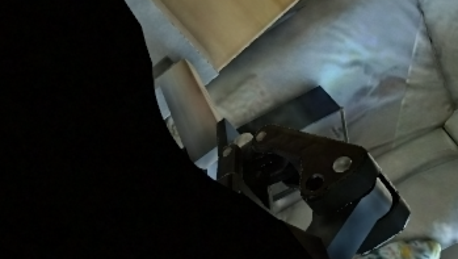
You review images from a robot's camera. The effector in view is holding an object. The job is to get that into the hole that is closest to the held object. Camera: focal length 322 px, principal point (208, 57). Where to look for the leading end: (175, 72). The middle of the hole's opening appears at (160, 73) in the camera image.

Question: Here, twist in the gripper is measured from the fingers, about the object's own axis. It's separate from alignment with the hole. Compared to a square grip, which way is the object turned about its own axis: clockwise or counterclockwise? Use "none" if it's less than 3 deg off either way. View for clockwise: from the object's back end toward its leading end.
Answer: none

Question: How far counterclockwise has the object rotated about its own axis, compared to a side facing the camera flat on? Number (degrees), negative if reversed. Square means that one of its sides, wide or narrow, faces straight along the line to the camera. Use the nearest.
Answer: 19

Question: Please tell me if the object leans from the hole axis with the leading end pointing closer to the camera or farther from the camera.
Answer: closer

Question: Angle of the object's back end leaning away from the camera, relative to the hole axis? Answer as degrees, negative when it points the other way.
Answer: 21

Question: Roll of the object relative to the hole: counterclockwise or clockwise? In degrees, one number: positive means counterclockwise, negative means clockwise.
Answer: -2

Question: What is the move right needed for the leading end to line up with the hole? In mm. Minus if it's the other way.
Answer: -11.6

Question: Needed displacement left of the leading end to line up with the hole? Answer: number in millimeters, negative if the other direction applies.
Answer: 11.6

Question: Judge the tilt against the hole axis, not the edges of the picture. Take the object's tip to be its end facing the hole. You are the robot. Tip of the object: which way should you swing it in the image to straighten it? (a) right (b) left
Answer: a

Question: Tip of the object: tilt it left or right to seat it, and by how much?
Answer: Right by 14°
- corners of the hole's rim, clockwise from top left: (140, 77), (166, 55), (180, 68), (154, 91)
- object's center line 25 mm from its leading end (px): (186, 95)
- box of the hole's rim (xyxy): [140, 55, 180, 91]
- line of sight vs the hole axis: 23 deg
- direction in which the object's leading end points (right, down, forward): [-0.37, -0.62, 0.69]
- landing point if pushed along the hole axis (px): (175, 70)
